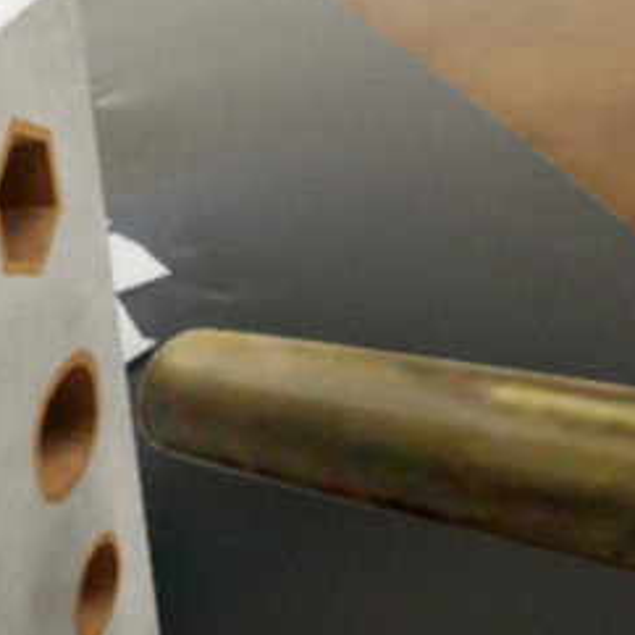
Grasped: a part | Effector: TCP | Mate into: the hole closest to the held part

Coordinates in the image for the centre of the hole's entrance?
[69, 427]
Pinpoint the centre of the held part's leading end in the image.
[157, 385]
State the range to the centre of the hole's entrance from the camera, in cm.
9.6 cm
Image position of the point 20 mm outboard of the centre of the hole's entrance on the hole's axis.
[271, 449]
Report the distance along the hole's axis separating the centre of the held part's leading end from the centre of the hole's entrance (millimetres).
8.9
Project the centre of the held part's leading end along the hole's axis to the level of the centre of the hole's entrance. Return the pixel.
[73, 379]
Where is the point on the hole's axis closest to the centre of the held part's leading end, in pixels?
[152, 436]
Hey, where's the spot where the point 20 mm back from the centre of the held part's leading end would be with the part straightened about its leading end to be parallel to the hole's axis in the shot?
[391, 403]
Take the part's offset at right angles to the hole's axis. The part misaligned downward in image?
No
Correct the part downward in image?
Yes
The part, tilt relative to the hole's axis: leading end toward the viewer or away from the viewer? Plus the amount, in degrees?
7 degrees away
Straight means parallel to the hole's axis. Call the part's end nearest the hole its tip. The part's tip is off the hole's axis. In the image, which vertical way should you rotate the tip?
Down
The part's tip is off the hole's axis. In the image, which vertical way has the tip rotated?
Up
